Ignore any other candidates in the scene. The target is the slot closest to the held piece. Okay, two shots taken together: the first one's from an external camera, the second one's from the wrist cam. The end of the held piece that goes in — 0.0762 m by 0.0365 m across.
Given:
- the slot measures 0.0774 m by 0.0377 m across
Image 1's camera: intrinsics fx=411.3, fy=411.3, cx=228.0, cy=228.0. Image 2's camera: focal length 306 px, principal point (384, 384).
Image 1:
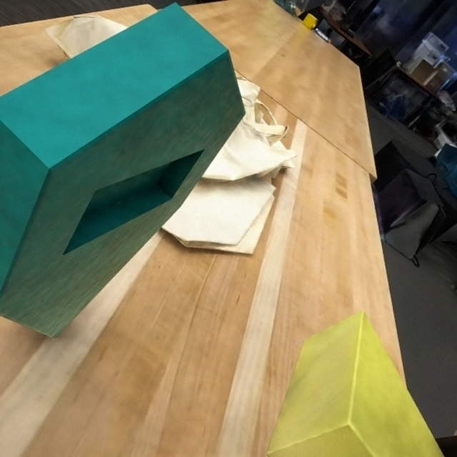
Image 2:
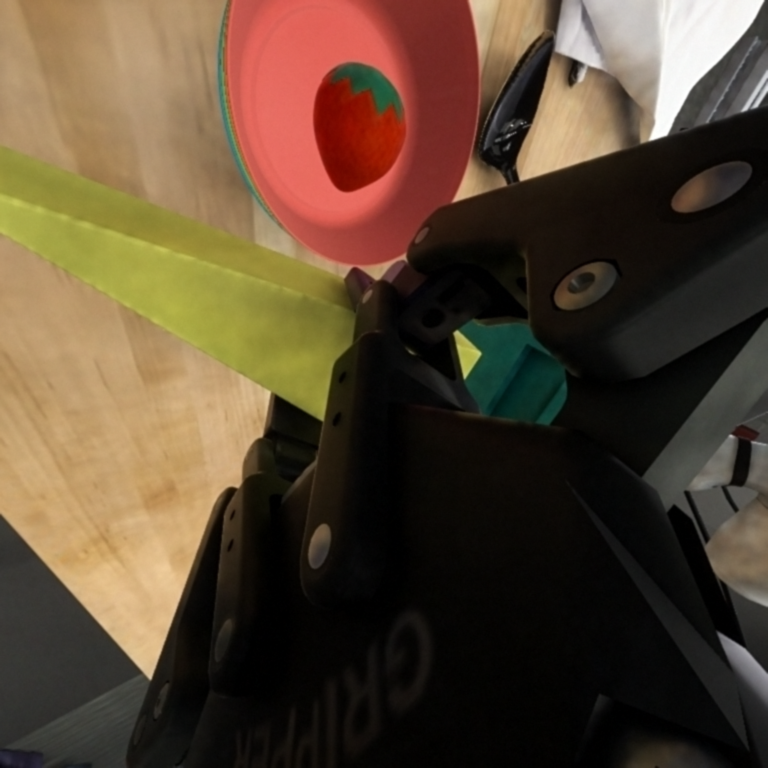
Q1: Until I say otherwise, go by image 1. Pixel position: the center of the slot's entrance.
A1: (141, 196)
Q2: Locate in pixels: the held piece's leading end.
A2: (321, 371)
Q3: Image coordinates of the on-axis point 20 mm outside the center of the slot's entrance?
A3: (173, 226)
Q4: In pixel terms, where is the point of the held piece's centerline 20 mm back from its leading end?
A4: (349, 407)
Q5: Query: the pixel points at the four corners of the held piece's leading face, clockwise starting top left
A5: (303, 339), (363, 309), (349, 422), (264, 453)
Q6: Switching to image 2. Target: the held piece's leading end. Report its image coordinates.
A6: (423, 394)
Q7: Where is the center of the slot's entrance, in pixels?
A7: (519, 400)
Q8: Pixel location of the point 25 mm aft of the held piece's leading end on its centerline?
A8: (382, 388)
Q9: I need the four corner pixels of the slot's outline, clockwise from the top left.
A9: (526, 343), (573, 368), (511, 455), (475, 425)
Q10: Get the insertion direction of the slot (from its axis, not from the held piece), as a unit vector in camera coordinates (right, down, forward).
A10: [0.75, 0.06, 0.66]
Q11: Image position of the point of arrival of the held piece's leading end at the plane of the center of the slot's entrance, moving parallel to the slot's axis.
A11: (518, 399)
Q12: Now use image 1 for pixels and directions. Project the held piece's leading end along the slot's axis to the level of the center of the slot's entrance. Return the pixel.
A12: (141, 196)
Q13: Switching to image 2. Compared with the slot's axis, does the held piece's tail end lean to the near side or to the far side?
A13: Far side
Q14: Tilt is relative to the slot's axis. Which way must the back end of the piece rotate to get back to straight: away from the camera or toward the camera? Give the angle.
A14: Toward the camera, 10°
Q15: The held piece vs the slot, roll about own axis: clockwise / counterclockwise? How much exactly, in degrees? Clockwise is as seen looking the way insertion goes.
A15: 7° clockwise
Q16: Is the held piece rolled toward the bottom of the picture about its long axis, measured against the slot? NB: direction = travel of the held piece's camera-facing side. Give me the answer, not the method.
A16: Yes
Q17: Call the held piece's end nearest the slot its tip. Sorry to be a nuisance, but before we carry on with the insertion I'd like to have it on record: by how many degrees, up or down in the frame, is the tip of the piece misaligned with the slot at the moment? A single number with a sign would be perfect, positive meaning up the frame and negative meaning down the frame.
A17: -4°
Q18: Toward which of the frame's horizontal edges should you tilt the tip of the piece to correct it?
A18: Toward the top edge
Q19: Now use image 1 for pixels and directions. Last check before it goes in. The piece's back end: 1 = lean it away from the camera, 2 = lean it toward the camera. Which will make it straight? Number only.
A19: 2
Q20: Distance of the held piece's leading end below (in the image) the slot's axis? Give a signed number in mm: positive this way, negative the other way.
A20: 0.2
